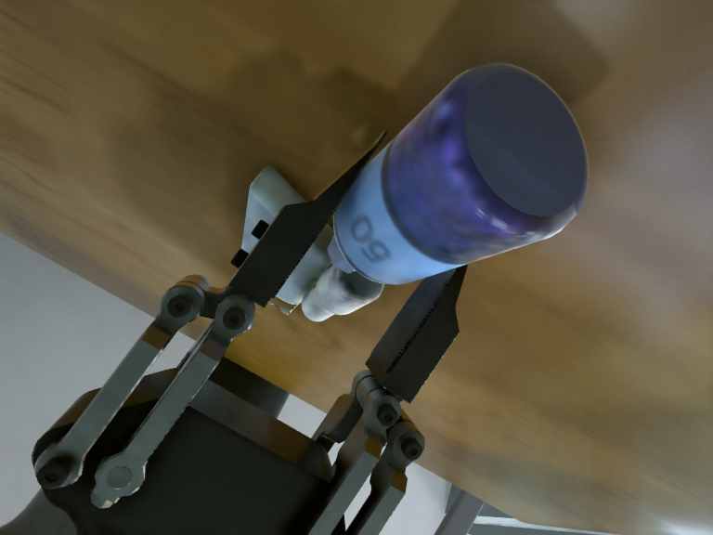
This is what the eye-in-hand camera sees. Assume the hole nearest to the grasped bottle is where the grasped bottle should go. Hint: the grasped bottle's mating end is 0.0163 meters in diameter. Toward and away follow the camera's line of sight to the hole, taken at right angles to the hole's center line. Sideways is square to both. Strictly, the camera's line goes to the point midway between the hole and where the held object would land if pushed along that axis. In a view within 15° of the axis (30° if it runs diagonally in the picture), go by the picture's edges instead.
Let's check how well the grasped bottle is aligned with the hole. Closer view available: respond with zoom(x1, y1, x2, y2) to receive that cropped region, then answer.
zoom(260, 120, 460, 320)
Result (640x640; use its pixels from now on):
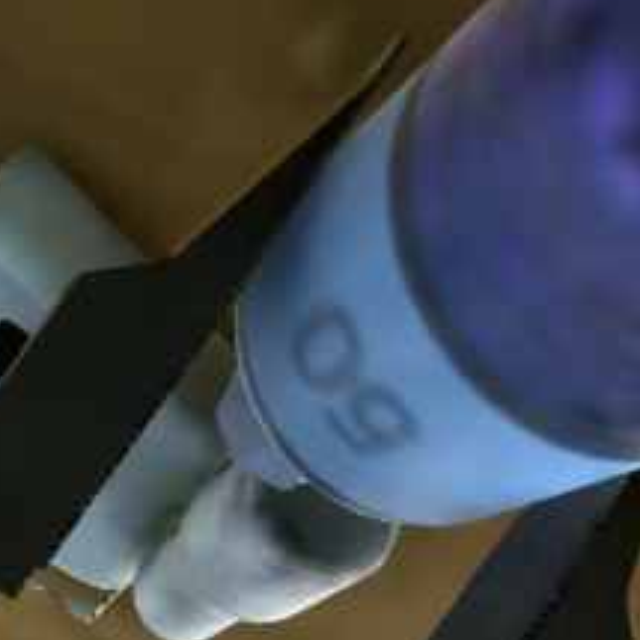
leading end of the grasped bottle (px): [282, 421]
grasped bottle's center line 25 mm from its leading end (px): [367, 370]
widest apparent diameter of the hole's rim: 146 px
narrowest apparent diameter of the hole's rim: 118 px
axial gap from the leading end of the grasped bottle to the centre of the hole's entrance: 4.9 mm
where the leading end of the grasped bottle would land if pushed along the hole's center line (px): [264, 435]
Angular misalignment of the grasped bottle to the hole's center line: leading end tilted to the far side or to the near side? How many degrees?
far side, 10 degrees
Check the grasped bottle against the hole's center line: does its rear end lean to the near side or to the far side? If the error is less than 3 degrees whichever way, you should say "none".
near side
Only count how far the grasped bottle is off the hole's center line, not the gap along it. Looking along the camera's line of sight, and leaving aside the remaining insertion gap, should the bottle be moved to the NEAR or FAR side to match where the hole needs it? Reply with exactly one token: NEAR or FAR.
FAR
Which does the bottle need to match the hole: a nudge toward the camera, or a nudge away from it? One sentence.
It needs a nudge away from the camera.
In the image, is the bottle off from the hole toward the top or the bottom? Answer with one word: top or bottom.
top
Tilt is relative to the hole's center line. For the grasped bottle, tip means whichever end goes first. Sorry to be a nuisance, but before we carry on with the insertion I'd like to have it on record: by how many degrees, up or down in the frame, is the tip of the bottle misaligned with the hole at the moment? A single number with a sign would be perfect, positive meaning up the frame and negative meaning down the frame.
+4°
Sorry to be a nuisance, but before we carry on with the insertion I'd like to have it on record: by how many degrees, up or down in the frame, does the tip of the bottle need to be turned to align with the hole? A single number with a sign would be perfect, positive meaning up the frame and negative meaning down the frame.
-4°
